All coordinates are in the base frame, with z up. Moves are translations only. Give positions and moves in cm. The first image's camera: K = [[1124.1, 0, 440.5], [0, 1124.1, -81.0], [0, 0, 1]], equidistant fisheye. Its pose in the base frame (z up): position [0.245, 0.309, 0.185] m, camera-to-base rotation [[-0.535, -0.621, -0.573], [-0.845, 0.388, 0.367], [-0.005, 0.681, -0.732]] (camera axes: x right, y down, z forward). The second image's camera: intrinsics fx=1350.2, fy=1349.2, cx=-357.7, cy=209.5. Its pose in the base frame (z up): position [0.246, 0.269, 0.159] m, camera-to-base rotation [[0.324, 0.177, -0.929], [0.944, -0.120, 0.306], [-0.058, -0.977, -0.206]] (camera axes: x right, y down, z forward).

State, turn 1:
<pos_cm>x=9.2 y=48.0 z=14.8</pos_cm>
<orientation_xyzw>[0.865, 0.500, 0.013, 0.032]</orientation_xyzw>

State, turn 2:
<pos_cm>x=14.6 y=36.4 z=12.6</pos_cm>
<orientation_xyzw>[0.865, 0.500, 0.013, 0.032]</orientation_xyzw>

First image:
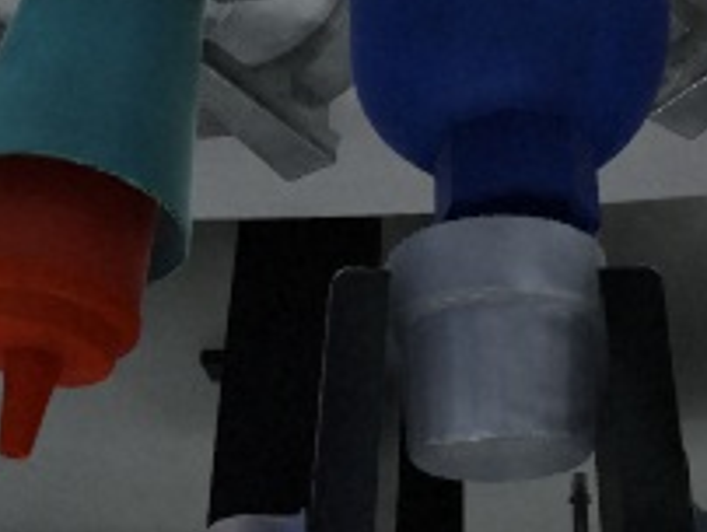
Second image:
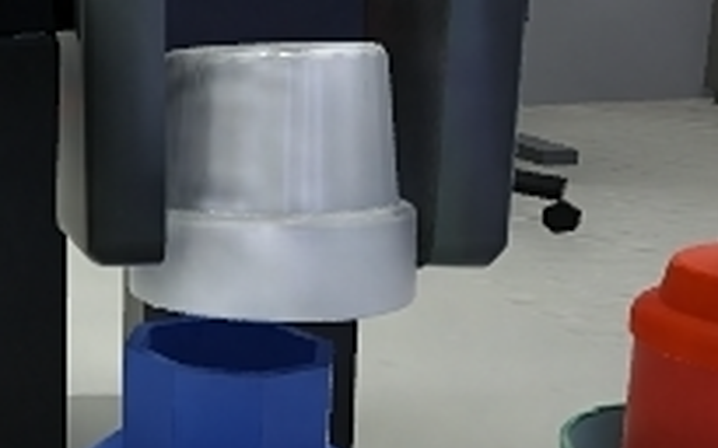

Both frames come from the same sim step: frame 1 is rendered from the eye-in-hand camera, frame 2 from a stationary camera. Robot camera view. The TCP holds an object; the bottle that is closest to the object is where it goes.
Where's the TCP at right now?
x=14.6 y=36.4 z=12.6
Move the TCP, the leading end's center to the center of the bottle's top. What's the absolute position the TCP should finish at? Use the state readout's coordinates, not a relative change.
x=14.2 y=36.3 z=12.0
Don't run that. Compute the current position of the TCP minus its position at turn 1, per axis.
x=5.4 y=-11.6 z=-2.2
